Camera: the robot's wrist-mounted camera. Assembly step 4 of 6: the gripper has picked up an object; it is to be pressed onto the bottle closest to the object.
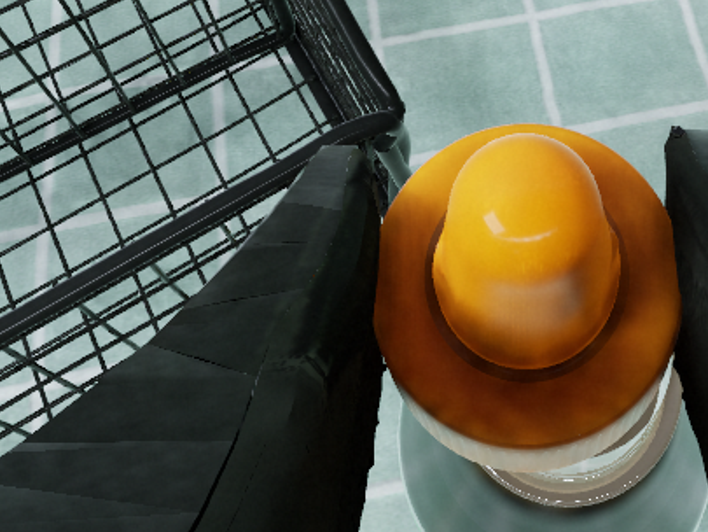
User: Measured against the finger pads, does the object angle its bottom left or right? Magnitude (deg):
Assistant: 1 deg right

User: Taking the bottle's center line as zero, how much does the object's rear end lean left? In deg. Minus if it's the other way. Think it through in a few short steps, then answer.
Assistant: Bottom at (527, 308)
30 mm back along its center line: (525, 240)
If it were straight, that would be at (528, 222)
The difference has a component of 2.9 px left
At about 11.8 px/mm, that's 2.9 / 11.8 = 0.2 mm
Its rear end leans asin(0.2 / 30) = 0° that way
=> 0

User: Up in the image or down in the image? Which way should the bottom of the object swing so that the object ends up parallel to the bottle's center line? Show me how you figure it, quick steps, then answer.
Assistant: Bottom at (527, 308)
30 mm back along its center line: (525, 240)
If it were straight, that would be at (528, 222)
The difference has a component of 17.7 px down in the image
At about 11.82 px/mm, that's 17.7 / 11.82 = 1.5 mm
Its rear end leans asin(1.5 / 30) = 3° that way, so its bottom points up in the image
=> Down
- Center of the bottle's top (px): (566, 368)
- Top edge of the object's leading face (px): (527, 165)
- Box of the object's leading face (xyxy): [382, 166, 673, 471]

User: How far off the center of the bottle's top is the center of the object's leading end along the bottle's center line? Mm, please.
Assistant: Can't tell exactly when looking along the axis: probably 21 to 38 mm. A look from the side would settle it.
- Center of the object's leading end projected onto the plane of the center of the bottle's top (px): (527, 371)
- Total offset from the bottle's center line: 5.4 mm
